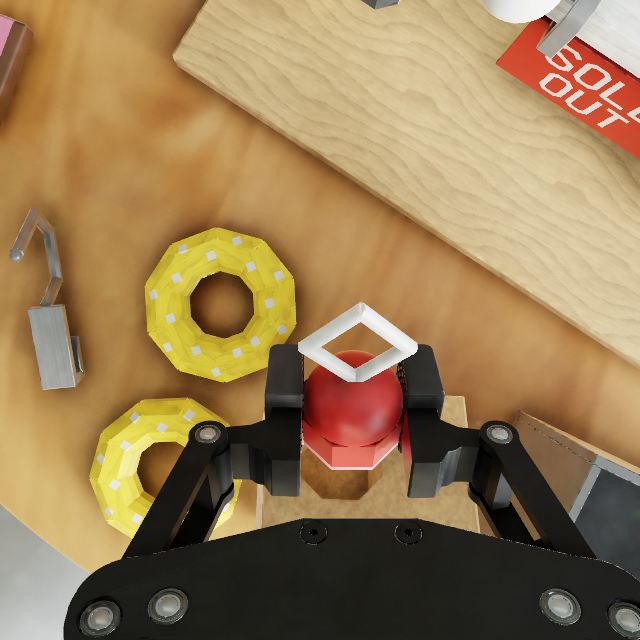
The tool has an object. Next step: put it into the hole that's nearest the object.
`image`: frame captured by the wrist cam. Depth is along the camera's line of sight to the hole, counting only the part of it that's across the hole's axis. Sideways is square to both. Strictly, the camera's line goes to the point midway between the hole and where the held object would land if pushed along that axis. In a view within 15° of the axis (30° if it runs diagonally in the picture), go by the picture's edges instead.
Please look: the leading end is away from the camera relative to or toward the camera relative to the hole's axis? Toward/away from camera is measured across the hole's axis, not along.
Toward

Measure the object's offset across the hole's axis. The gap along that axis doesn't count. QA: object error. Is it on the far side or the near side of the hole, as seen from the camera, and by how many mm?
Near side, 3 mm

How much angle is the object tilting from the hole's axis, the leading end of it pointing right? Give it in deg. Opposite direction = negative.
+8

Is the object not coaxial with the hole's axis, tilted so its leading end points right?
Yes

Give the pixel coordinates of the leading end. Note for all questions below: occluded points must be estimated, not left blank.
(350, 426)

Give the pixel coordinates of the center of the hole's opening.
(339, 457)

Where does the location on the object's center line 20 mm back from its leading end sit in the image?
(354, 384)

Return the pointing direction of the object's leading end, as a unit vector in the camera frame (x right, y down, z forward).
[0.00, 0.56, 0.83]

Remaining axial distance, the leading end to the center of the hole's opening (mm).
25 mm

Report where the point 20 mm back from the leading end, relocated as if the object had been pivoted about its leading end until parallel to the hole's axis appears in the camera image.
(366, 387)

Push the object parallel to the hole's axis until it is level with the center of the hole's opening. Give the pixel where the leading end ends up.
(334, 464)

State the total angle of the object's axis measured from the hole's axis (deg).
8°
